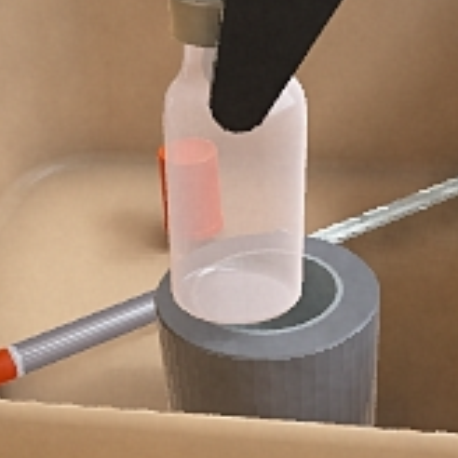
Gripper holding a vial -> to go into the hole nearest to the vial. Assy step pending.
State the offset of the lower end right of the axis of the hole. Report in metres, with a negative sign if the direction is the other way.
-0.0055
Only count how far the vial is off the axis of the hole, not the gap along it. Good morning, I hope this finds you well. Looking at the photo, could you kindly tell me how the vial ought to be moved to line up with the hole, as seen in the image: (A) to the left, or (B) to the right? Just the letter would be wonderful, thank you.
B
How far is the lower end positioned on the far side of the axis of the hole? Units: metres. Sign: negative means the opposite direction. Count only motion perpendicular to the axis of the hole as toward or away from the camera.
-0.0061
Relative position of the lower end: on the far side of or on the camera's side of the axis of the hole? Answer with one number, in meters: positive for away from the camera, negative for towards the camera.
-0.0061
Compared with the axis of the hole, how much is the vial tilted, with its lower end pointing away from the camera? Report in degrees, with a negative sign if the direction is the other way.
-6
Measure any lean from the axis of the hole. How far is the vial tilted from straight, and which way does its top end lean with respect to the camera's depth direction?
6 degrees, top end away from the camera
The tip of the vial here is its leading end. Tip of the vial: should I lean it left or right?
Right.
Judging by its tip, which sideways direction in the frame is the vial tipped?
Left
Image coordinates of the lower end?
(236, 296)
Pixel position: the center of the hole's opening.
(266, 289)
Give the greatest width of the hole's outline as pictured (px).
140 px
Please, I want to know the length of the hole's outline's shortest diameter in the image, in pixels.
78 px
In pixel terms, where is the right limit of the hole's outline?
(336, 285)
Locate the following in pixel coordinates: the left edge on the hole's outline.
(196, 293)
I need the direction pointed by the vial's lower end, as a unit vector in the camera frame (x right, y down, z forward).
[0.00, 0.84, 0.54]
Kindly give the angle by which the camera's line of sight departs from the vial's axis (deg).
63 deg
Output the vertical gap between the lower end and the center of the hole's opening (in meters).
0.0028 m
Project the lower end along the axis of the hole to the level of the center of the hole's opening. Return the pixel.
(237, 309)
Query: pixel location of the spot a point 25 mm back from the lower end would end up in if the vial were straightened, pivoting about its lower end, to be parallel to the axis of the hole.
(227, 169)
